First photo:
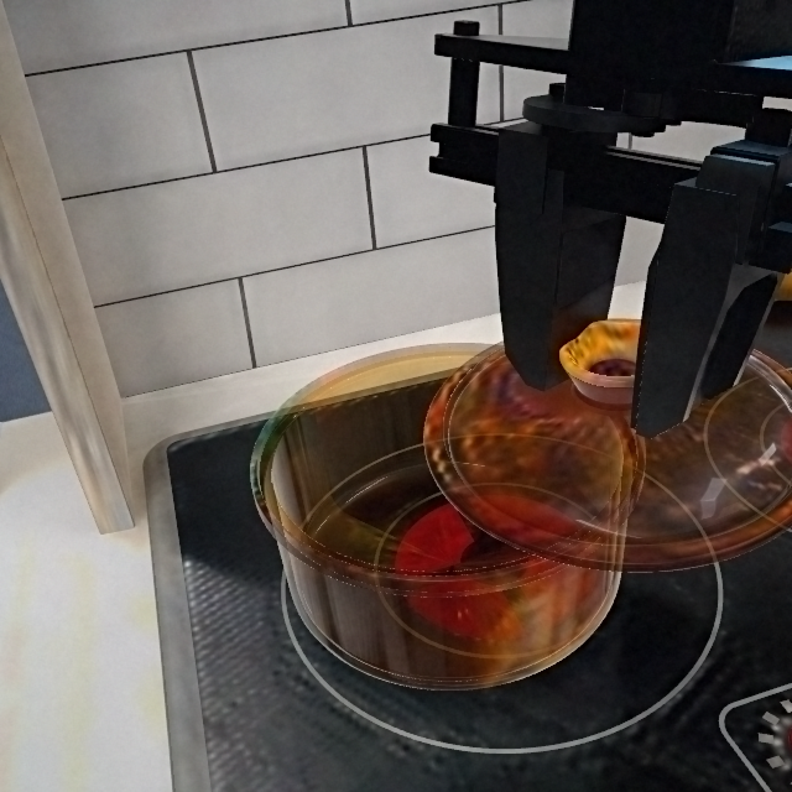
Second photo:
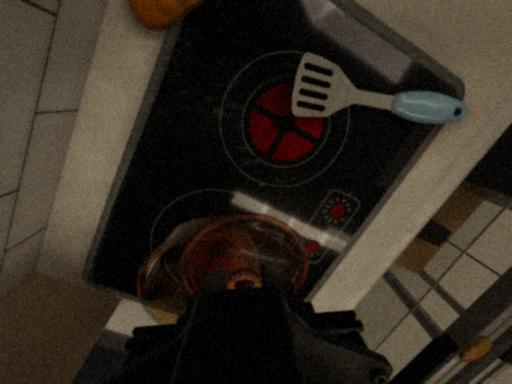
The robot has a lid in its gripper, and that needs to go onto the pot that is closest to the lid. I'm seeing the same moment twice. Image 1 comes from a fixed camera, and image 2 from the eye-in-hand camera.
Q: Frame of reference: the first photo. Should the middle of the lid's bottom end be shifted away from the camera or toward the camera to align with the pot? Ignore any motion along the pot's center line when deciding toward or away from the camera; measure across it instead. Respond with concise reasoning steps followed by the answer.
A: The first photo: leading end at x=616, y=428, pot at x=444, y=445
The second photo: leading end at x=245, y=267, pot at x=202, y=290
Let g be the gap along the axis, d the offset away from the first photo's camera, and s the offset to the right in the first photo
s ≈ 37.7 mm
In the first photo it looks 1.1 mm out along the axis: 0.8 g + 0.59 d - 0.07 s = 1.1
In the second photo it looks -17.5 mm out along the axis: 0.69 g - 0.44 d - 0.58 s = -17.5
Solving: g = 5.6 mm, d = -1.2 mm
Answer: away
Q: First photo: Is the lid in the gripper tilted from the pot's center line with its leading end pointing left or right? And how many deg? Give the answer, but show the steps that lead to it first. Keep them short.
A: Leading end at x=616, y=428
20 mm back along its center line: x=619, y=350
If it were straight, that would be at x=621, y=347
The difference has a component of 2.8 px left
At about 5.08 px/mm, that's 2.8 / 5.08 = 0.6 mm
Its rear end leans asin(0.6 / 20) = 2° that way, so its leading end points right
Answer: right, 2°
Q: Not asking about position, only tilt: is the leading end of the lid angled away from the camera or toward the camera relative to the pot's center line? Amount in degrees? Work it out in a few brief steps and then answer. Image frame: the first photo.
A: If it were straight, the lid would be seen about 55° from end-on
It's seen about 52° from end-on
Its rear end leans 55 - 52 = 3° toward the camera, so its leading end points away from the camera
Answer: away, 3°
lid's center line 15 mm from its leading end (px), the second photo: x=245, y=285
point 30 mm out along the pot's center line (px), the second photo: x=194, y=328
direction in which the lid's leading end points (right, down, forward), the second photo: [-0.06, -0.40, 0.91]
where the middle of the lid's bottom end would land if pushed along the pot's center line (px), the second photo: x=245, y=262
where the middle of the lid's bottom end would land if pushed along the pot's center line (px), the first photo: x=615, y=448
